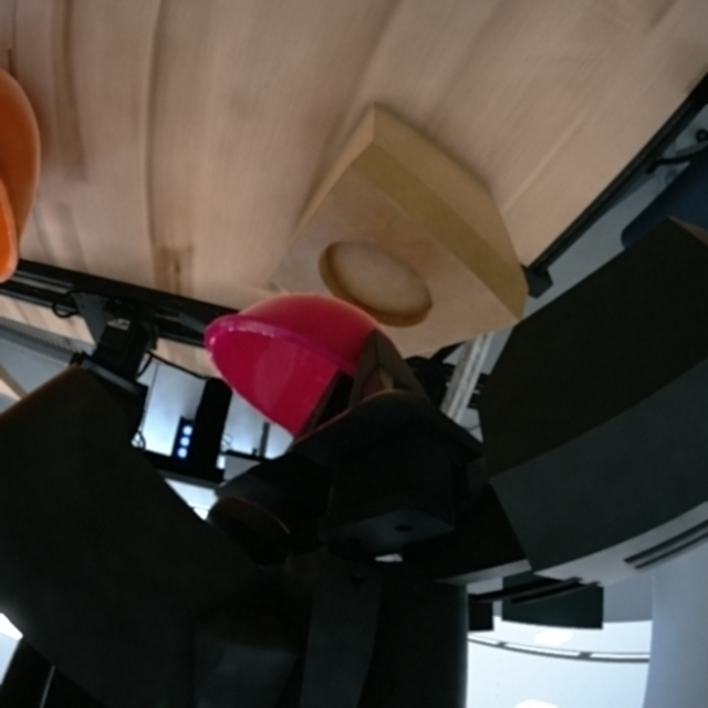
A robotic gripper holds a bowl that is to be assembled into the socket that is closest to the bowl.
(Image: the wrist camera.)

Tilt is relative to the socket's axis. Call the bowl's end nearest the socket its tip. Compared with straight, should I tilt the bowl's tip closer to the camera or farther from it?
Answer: Closer to the camera.

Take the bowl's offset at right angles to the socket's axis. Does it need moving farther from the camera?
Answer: No.

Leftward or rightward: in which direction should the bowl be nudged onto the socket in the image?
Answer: Rightward

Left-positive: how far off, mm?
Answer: 1.3 mm

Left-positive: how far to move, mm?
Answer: -1.3 mm
